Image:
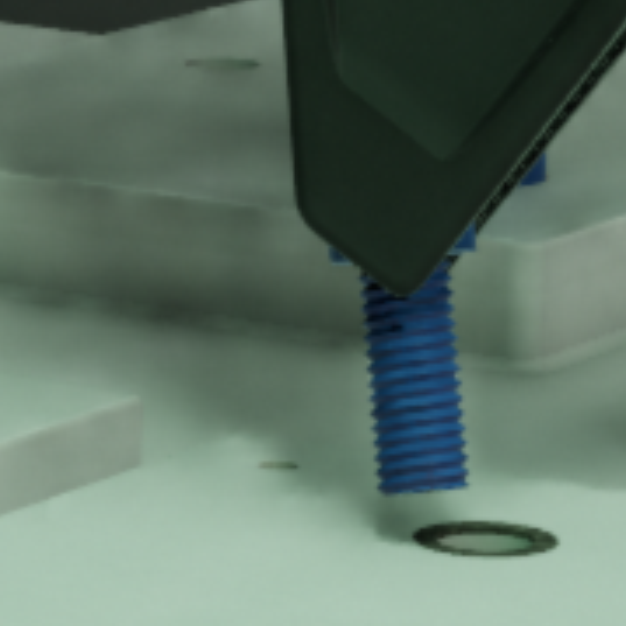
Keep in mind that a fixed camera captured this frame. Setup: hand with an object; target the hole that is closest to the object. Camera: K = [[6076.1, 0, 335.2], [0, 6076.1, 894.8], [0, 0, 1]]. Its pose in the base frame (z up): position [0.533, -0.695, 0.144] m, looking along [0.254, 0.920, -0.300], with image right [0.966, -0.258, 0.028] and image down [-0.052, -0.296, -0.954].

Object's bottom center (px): (424, 492)
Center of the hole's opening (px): (485, 538)
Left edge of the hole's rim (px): (434, 537)
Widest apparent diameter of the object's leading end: 95 px
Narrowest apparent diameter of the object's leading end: 1 px
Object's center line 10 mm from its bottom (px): (412, 377)
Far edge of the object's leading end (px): (425, 492)
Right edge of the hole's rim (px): (536, 540)
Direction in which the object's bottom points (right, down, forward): [0.10, 0.99, 0.06]
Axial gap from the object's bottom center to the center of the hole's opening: 4.4 mm
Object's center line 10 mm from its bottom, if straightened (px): (427, 379)
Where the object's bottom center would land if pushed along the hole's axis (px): (422, 541)
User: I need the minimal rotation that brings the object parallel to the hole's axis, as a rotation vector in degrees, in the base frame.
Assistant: [15, 3, 0]
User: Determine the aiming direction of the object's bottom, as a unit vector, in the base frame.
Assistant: [0.06, -0.27, -0.96]
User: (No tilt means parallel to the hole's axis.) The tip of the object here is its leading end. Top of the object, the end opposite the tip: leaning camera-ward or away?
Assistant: Away
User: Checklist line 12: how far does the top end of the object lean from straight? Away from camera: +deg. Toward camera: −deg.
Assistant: 14°
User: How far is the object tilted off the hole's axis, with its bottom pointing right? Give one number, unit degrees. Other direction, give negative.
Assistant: 8
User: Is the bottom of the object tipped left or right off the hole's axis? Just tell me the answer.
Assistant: Right
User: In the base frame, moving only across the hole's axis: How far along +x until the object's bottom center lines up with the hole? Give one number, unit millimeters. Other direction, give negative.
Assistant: 5.7
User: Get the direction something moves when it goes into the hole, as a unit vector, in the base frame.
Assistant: [0.00, 0.00, -1.00]
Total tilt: 16 deg
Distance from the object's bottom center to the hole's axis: 5.7 mm
